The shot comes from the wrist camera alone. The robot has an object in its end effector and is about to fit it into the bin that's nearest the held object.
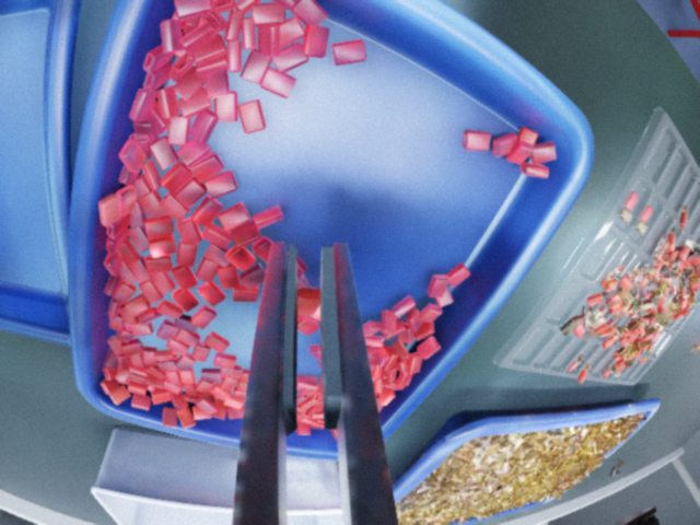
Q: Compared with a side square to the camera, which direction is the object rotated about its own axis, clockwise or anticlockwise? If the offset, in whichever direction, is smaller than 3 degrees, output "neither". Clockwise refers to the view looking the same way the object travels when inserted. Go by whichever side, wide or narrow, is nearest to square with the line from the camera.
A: clockwise
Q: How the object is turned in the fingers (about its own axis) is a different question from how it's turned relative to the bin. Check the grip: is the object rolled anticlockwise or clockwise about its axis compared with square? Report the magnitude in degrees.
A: 13 degrees clockwise
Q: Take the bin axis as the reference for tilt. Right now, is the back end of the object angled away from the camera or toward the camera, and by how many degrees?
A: Away from the camera, 24 degrees
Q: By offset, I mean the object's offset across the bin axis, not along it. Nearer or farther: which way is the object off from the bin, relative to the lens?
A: Nearer
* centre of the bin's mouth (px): (293, 304)
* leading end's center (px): (307, 294)
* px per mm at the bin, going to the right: 2.5
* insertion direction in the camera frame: [-0.16, -0.53, 0.84]
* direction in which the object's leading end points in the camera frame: [-0.05, -0.83, 0.55]
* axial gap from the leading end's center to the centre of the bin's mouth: 23.3 mm
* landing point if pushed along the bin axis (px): (303, 256)
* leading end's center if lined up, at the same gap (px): (296, 346)
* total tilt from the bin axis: 25 degrees
